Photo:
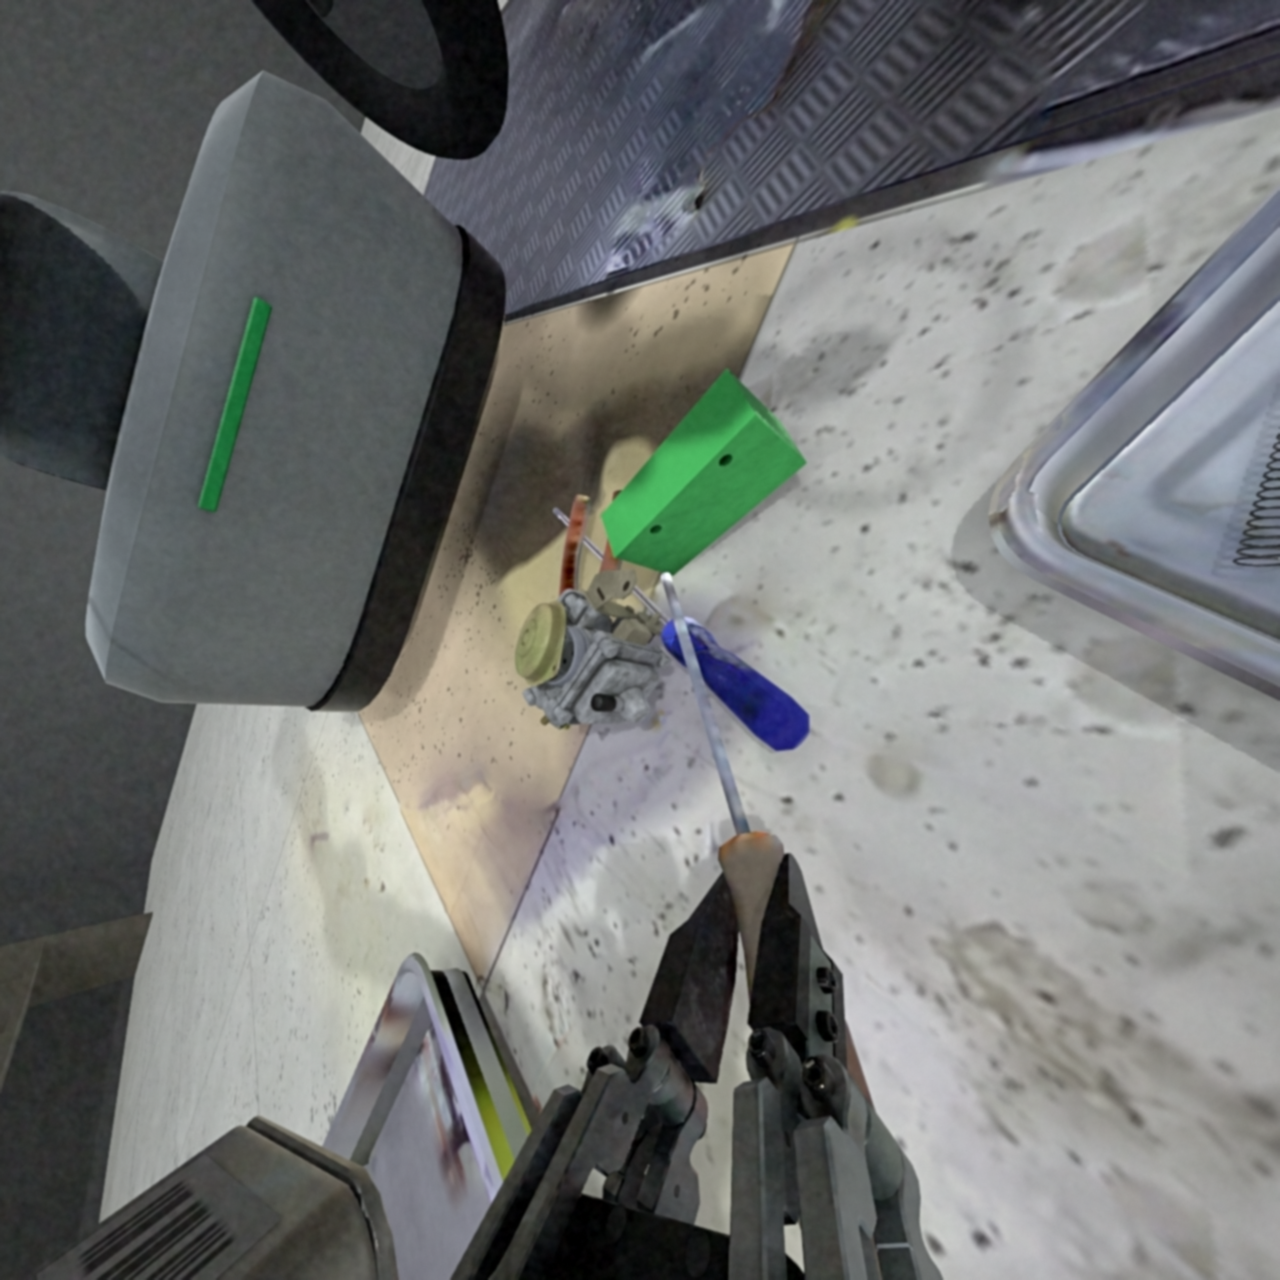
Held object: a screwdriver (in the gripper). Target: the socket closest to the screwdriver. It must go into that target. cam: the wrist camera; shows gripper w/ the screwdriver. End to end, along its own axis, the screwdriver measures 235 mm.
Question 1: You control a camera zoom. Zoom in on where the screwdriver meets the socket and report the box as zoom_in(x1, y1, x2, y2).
zoom_in(590, 500, 730, 640)
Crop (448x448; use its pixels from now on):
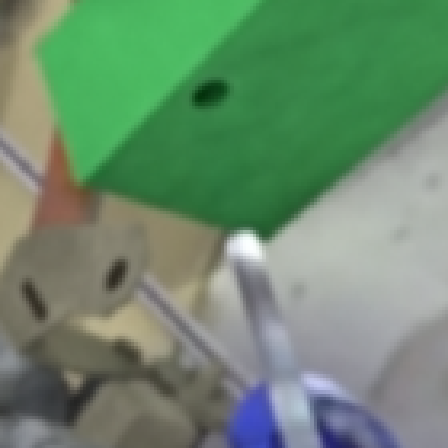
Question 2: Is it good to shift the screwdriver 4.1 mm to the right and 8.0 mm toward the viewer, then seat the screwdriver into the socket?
Not yet. Tilt the screwdriver's tail end 4° to the right and 9° away from the viewer, pivoting on its leading end. Then make that move, and guide it straight in.
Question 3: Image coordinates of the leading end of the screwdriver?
(241, 240)
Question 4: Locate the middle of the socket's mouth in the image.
(210, 94)
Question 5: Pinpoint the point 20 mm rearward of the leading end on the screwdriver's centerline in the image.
(265, 329)
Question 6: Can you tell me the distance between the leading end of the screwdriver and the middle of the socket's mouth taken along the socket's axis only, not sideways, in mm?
25.9 mm
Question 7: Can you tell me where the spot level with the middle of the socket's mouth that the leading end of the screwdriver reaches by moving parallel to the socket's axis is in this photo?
(199, 128)
